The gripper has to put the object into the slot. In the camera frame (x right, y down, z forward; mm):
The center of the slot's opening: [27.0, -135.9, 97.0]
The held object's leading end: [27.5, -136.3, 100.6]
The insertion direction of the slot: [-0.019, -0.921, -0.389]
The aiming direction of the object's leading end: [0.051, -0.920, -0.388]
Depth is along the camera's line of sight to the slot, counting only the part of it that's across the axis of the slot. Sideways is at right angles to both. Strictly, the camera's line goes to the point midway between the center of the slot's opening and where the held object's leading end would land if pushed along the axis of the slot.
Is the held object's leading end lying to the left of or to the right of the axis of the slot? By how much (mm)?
Left, 0.2 mm
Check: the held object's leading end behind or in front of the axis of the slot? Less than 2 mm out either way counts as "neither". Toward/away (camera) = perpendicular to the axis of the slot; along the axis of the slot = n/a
Behind
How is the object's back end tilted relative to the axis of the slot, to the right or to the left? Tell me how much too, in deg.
Left, 4°
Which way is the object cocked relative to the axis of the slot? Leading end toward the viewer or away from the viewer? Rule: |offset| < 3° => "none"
none
